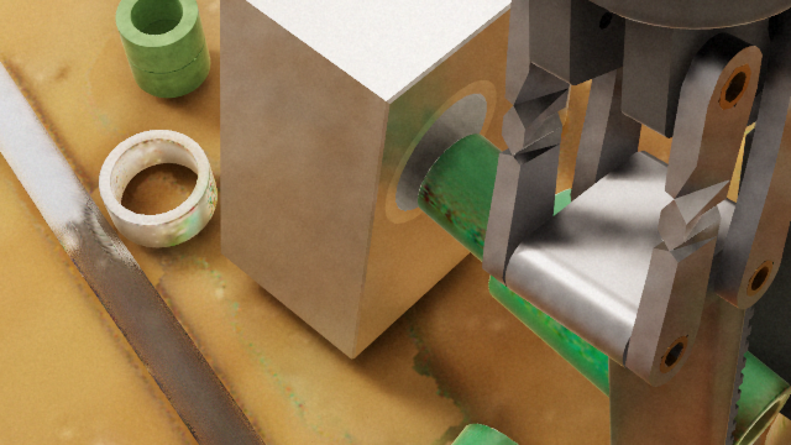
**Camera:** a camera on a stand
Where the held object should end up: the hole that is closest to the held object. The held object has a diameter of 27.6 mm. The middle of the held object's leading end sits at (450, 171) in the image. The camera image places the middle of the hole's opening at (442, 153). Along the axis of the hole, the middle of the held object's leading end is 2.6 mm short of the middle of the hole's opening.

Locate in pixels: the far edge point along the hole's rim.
(460, 166)
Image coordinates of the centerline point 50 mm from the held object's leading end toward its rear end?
(633, 324)
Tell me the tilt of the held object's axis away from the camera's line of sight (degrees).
67°
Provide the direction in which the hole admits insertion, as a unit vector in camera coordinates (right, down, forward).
[-0.75, -0.57, 0.34]
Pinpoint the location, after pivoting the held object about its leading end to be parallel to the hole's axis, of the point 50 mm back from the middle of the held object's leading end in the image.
(646, 313)
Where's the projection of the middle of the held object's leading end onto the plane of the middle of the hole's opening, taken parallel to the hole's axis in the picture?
(441, 164)
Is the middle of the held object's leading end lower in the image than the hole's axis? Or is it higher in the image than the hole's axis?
lower
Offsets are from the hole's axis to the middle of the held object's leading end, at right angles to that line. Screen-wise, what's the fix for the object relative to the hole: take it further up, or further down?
Take it further up on the screen.
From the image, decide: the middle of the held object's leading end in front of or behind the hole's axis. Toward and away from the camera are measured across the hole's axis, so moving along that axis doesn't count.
behind
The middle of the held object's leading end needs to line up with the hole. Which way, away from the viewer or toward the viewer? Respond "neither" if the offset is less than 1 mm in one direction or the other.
toward
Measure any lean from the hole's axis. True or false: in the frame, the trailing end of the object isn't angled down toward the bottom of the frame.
False
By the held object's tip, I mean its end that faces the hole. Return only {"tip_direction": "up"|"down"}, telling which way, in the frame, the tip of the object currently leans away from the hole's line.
{"tip_direction": "up"}
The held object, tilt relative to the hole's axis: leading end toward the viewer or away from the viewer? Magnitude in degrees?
away, 4°
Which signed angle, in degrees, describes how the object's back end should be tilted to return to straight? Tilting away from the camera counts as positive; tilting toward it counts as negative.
+4°
